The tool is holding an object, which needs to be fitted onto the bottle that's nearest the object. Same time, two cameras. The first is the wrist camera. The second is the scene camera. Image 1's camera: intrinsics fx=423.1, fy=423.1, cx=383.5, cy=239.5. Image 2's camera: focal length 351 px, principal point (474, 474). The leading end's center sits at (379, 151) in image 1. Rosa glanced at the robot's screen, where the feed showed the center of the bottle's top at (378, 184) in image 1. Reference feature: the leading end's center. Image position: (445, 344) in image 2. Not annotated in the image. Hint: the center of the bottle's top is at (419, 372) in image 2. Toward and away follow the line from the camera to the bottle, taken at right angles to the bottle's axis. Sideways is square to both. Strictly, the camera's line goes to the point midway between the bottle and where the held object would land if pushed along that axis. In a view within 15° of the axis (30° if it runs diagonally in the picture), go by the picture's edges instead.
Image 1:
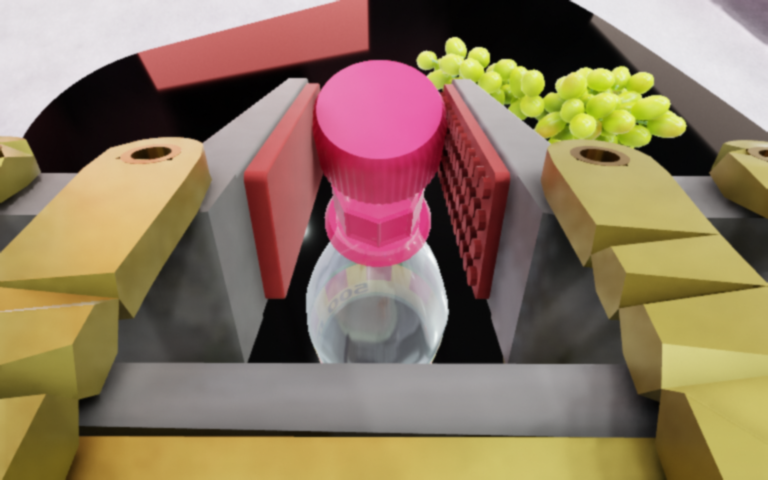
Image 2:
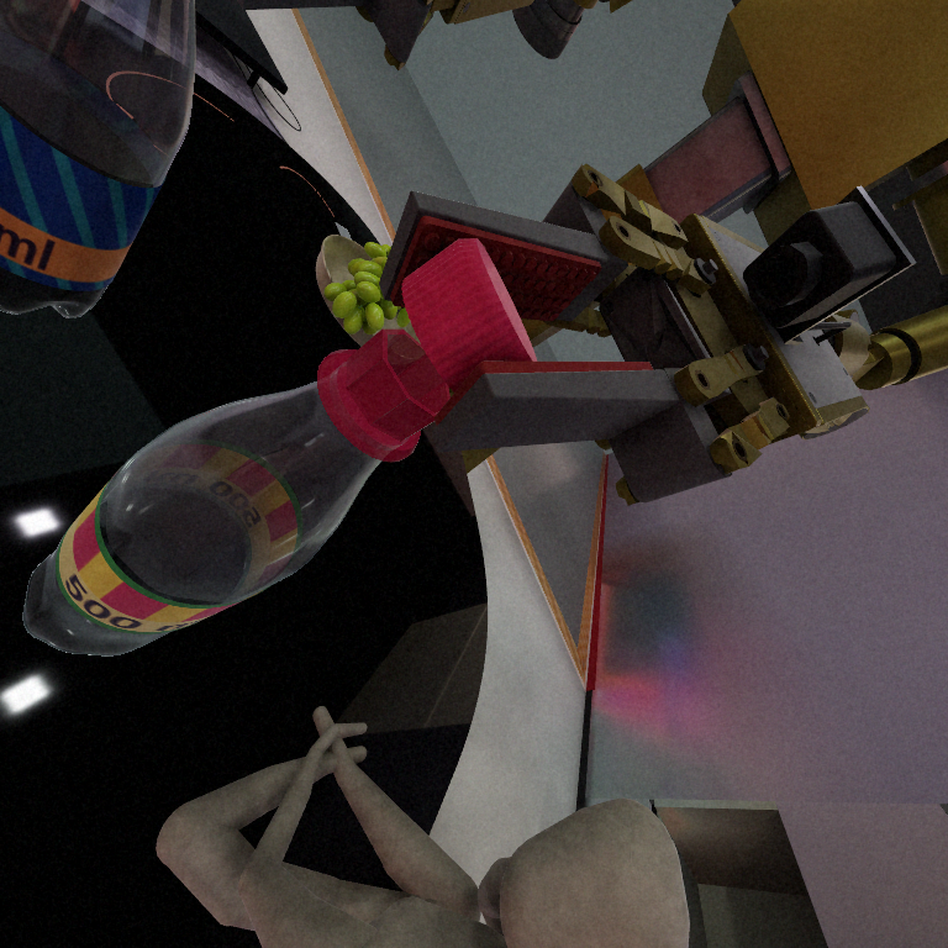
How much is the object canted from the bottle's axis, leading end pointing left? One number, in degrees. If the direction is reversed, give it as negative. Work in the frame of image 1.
-1
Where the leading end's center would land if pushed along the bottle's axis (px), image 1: (379, 177)
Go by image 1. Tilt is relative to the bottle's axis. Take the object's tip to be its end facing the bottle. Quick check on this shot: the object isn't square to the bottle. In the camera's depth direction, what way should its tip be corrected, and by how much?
Toward the camera, 6°
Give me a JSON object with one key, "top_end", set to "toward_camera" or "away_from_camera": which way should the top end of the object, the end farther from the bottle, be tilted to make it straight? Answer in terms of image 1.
{"top_end": "away_from_camera"}
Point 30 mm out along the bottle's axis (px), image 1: (379, 93)
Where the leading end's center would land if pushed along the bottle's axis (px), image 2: (413, 369)
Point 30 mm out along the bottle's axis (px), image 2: (526, 295)
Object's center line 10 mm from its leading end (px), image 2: (484, 321)
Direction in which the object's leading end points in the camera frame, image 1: [0.00, 0.41, 0.91]
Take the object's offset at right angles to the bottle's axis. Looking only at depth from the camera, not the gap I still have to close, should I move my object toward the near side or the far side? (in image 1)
Toward the near side.
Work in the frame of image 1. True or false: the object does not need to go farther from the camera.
True
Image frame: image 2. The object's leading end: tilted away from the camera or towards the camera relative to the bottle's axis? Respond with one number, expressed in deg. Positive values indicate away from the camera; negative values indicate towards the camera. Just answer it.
-5
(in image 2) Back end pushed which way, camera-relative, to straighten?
Toward the camera.
